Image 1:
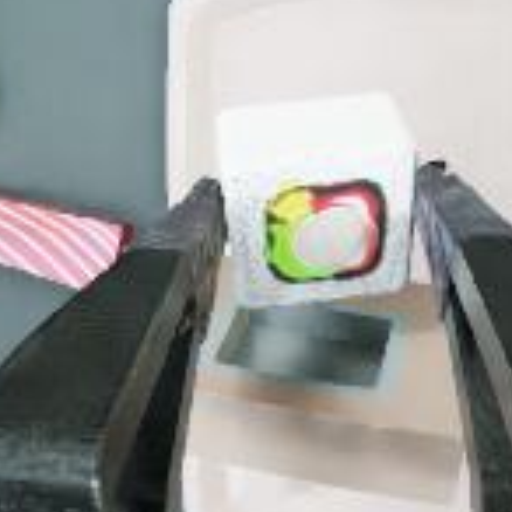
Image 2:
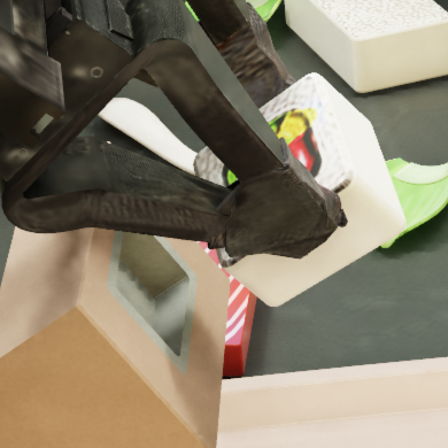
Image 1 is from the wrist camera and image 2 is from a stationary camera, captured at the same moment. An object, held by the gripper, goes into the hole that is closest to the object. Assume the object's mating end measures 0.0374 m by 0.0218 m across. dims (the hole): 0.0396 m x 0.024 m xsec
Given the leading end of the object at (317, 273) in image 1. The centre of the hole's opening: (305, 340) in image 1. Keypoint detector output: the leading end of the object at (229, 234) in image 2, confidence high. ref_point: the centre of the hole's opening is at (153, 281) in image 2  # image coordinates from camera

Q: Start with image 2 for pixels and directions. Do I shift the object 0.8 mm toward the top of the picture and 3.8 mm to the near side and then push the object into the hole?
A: No. That move goes the wrong way. Twist the object 23.0° clockwise, as seen from its rear end. Move the object 0.8 mm toward the top of the picture and 3.8 mm to the far side. Then push it straight in.
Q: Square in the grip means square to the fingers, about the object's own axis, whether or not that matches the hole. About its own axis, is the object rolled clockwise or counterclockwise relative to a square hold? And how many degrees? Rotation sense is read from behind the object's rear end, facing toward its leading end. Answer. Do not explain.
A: 10.0° counterclockwise
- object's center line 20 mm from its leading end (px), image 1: (316, 200)
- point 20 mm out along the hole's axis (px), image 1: (302, 279)
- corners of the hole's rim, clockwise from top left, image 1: (243, 295), (393, 318), (375, 391), (212, 361)
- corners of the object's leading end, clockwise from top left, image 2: (188, 157), (239, 201), (271, 312), (218, 269)
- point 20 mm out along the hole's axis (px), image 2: (220, 236)
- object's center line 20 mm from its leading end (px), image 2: (299, 189)
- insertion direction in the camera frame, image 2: [-0.78, 0.54, 0.32]
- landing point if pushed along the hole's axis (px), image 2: (150, 287)
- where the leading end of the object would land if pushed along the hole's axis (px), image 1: (319, 344)
